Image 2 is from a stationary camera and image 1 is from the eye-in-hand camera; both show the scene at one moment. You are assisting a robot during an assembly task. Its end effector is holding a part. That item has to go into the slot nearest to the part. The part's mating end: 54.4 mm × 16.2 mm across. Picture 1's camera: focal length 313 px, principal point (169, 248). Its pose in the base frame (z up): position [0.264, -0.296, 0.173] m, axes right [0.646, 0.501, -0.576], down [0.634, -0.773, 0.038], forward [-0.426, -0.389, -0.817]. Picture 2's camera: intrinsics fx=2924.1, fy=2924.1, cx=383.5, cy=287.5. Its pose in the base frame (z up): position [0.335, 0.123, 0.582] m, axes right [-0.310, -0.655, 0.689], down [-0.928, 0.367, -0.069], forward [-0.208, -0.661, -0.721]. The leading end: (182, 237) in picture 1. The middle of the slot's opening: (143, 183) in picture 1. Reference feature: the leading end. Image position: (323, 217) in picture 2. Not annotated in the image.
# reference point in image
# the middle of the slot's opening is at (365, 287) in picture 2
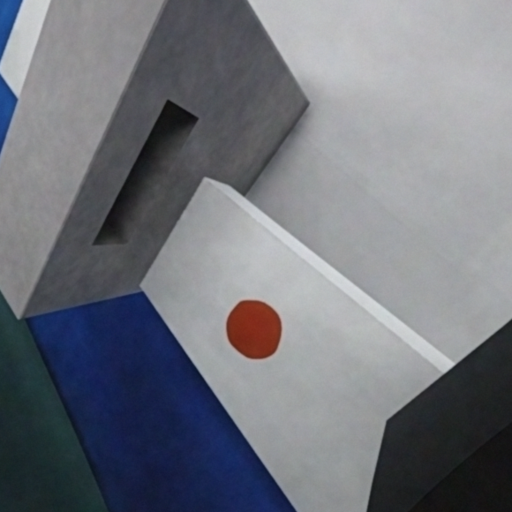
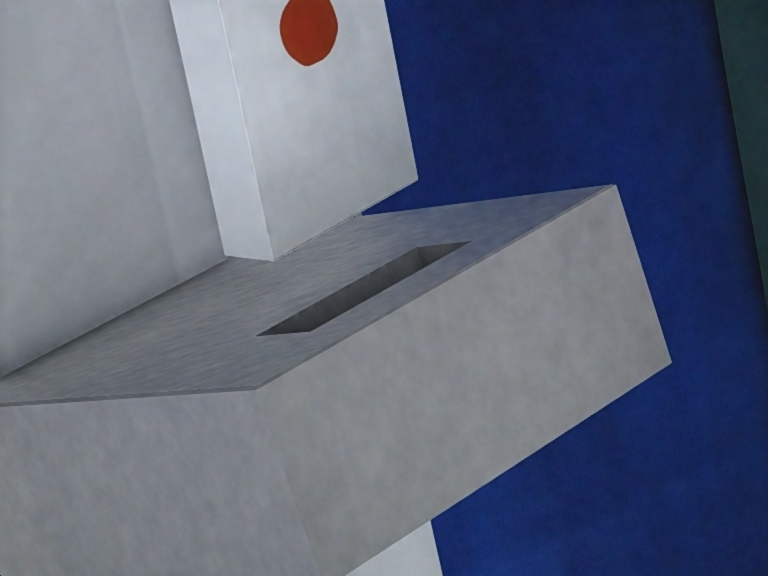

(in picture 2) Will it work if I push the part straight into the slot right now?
Not yet. Swing the part's rear end 6.6° left and 8.4° away from the camera, pivoting on its leading end. Move the part 4 mm right and 25 mm towards the camera. Then slide it straight in.
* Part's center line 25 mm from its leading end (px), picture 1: (219, 277)
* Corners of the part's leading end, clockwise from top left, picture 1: (204, 176), (229, 185), (165, 284), (139, 285)
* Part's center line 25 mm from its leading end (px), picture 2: (303, 120)
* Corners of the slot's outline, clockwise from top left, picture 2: (254, 336), (416, 247), (472, 240), (310, 331)
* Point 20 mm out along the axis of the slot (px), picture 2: (338, 208)
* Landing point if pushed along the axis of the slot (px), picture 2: (342, 272)
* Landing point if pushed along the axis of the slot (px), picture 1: (160, 217)
